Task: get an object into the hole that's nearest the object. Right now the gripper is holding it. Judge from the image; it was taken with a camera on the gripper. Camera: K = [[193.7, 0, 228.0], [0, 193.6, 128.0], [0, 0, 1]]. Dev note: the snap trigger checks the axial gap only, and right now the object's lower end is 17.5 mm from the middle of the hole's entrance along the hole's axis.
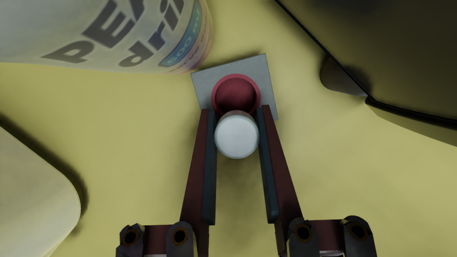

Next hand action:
Shift the object 18.4 mm toward the top of the picture. Then slide it straight in.
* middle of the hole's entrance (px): (235, 99)
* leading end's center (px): (236, 130)
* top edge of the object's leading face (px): (237, 110)
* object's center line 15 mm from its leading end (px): (236, 135)
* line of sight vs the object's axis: 12.3°
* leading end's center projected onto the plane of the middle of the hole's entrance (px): (236, 124)
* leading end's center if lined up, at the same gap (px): (235, 101)
